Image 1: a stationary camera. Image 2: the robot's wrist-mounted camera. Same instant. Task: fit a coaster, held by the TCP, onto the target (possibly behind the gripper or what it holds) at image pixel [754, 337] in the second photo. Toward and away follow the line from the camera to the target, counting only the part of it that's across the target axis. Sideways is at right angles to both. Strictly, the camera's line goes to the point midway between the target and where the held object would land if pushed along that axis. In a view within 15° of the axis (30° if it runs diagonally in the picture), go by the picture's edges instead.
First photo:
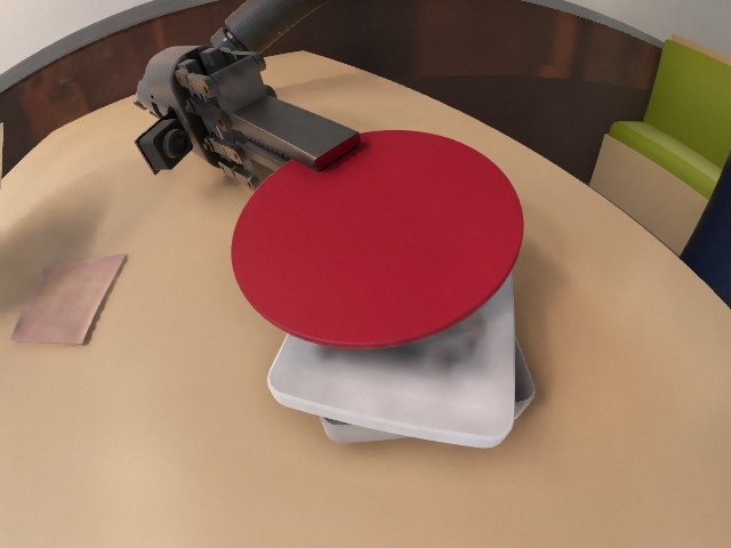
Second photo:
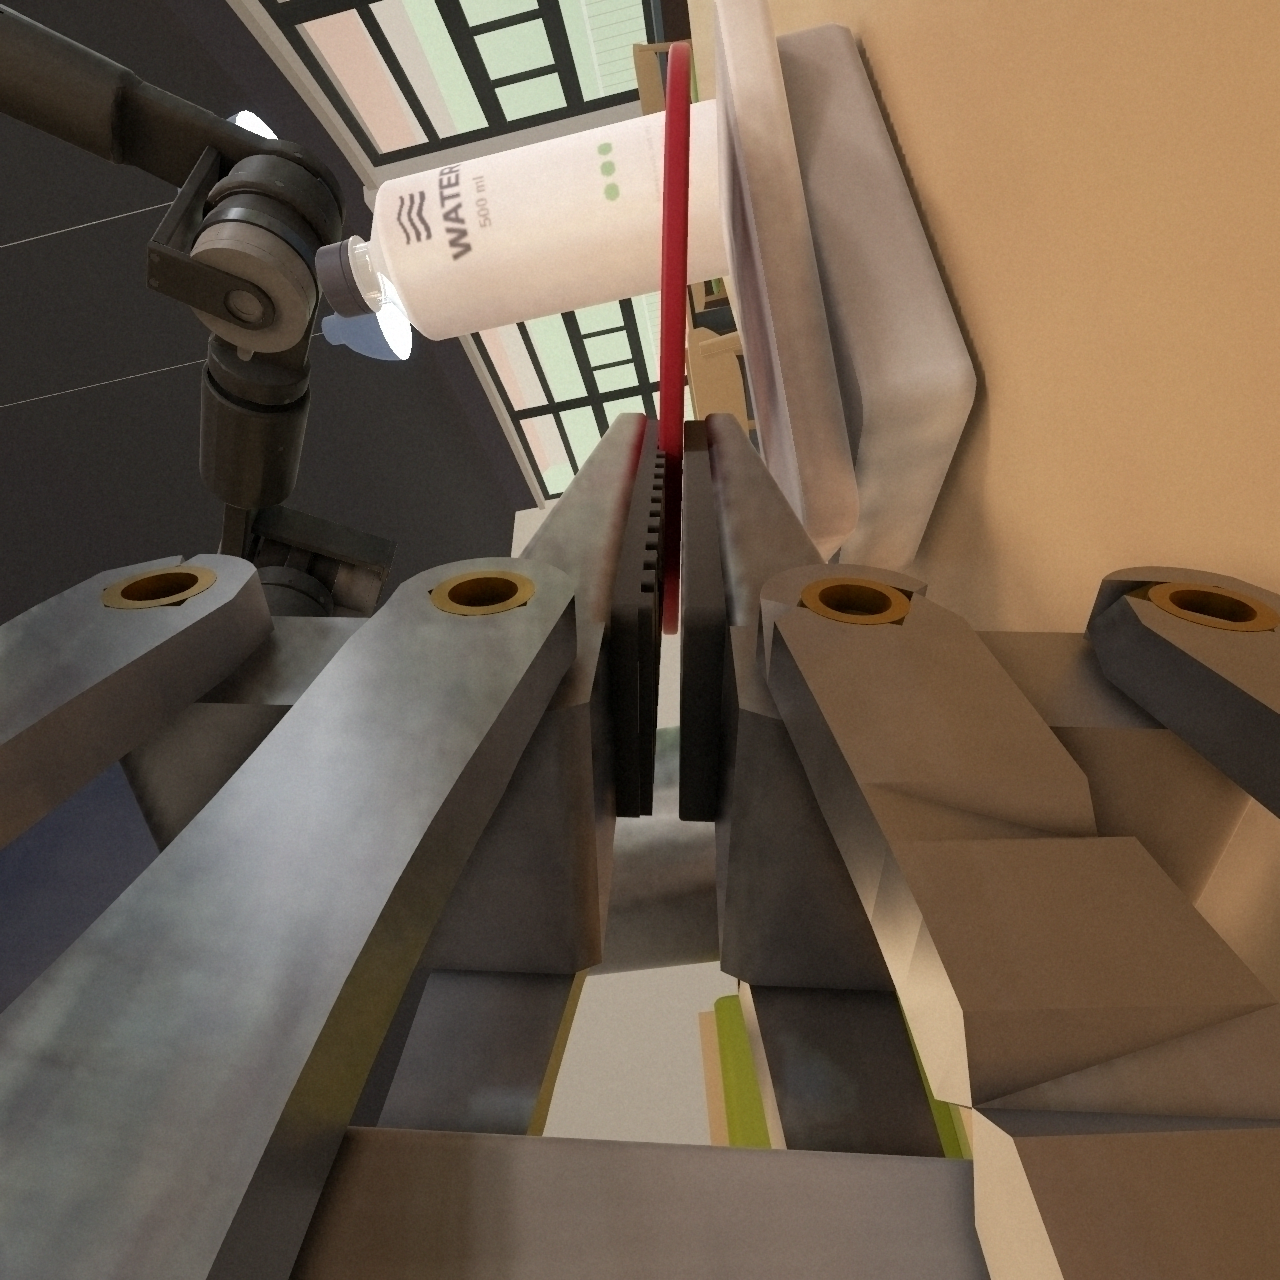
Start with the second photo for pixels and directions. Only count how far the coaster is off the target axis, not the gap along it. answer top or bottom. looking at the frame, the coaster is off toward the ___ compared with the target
bottom
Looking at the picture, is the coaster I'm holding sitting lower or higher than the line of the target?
lower
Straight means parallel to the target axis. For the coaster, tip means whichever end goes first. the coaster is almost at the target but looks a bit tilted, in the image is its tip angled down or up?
its tip is angled down.
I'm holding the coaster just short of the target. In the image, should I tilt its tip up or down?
Up
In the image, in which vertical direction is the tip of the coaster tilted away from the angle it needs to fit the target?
Down
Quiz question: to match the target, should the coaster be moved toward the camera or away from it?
Away from it
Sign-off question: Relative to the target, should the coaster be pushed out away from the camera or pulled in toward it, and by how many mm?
Out away from the camera, 20 mm
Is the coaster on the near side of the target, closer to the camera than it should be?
Yes
